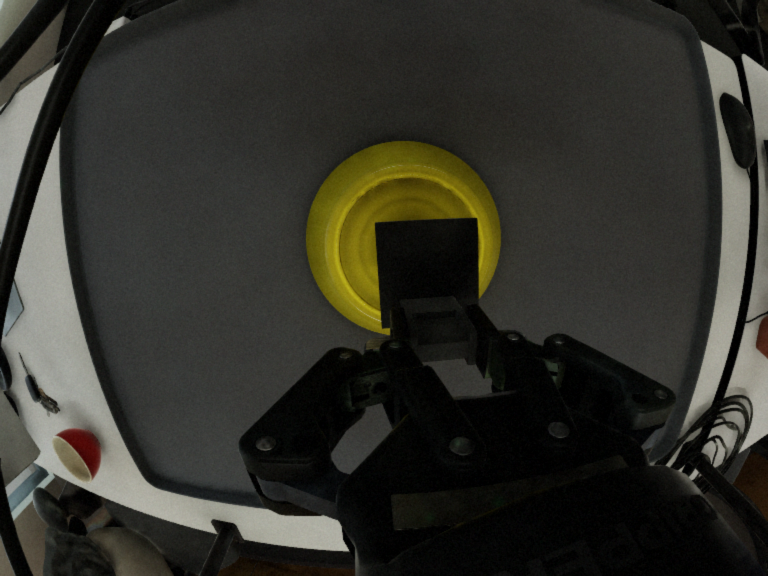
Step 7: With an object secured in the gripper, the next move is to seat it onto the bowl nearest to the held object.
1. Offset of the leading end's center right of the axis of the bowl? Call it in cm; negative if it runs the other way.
0.78
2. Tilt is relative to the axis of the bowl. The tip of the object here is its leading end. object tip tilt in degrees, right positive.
-2
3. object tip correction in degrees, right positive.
2
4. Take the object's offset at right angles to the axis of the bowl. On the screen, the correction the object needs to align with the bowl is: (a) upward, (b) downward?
(a) upward
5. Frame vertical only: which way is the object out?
Toward the bottom
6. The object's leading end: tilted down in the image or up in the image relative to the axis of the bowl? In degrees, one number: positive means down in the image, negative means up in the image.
-4
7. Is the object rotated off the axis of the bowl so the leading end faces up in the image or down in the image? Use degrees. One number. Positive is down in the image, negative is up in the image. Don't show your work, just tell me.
-4
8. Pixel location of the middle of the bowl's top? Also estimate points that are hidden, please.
(409, 249)
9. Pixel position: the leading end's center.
(428, 271)
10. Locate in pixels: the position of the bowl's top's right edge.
(492, 250)
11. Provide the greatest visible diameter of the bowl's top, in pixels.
167 px
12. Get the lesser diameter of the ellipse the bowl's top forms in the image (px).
165 px
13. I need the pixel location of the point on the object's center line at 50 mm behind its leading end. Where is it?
(445, 301)
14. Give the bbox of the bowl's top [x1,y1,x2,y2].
[325, 163, 492, 329]
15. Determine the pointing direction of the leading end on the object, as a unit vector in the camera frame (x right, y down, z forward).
[-0.03, -0.31, 0.95]
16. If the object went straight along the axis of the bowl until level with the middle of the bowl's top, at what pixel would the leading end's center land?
(420, 259)
